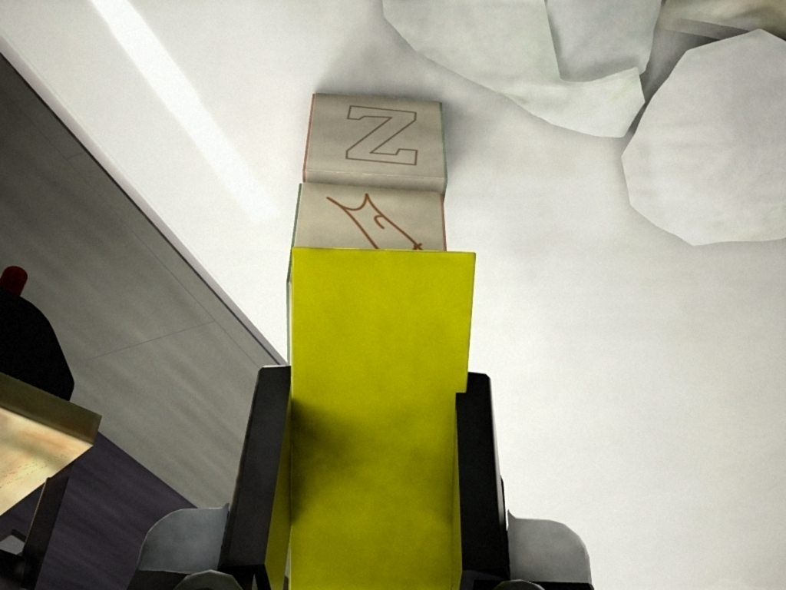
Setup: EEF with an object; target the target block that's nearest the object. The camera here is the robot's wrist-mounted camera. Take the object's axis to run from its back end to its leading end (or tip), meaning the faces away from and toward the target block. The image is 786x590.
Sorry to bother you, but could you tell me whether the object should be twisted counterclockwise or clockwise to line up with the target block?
Clockwise
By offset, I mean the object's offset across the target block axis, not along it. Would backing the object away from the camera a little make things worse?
No
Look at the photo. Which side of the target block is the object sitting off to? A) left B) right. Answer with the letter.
B
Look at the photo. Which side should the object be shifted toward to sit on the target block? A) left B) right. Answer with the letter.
A
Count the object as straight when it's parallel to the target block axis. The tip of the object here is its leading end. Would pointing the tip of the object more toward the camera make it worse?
No
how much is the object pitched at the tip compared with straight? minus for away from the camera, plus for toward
-10°
